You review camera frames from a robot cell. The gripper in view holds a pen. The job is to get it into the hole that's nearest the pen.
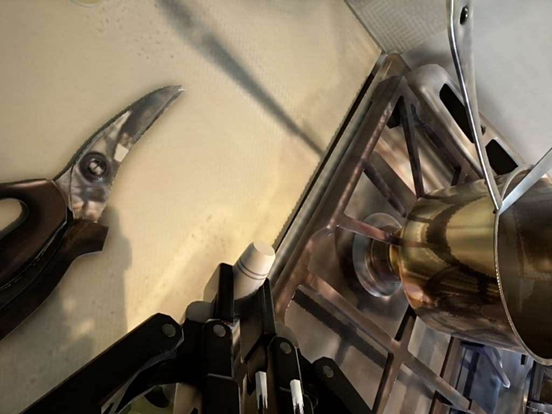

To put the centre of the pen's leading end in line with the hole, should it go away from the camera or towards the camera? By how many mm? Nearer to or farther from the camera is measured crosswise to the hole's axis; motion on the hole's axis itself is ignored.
6.0 mm towards
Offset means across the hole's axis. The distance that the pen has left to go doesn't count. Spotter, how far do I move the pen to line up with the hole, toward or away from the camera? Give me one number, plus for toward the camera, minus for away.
+6.0 mm
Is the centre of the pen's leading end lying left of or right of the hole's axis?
right
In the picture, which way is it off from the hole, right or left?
right
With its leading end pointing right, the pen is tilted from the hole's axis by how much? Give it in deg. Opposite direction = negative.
6
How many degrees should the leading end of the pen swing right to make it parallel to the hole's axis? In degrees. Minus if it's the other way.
-6
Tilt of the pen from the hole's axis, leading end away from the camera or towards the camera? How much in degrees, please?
26 deg away
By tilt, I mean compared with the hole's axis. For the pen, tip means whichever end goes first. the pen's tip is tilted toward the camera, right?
no
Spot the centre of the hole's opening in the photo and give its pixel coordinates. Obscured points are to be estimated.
[155, 393]
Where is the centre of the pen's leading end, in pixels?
[178, 389]
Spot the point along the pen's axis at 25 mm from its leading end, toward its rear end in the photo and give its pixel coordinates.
[195, 361]
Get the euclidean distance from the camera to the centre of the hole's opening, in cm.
23.4 cm
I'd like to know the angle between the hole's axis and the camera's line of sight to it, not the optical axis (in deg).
62
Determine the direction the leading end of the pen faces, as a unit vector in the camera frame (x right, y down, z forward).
[-0.47, 0.80, 0.37]
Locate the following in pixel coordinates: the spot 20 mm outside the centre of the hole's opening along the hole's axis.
[178, 365]
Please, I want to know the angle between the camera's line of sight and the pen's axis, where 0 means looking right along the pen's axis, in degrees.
38
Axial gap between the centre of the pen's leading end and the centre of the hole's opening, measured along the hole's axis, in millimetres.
7.0 mm
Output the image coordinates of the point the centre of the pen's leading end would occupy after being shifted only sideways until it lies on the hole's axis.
[163, 383]
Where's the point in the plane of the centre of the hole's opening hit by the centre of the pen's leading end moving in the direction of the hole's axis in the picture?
[170, 399]
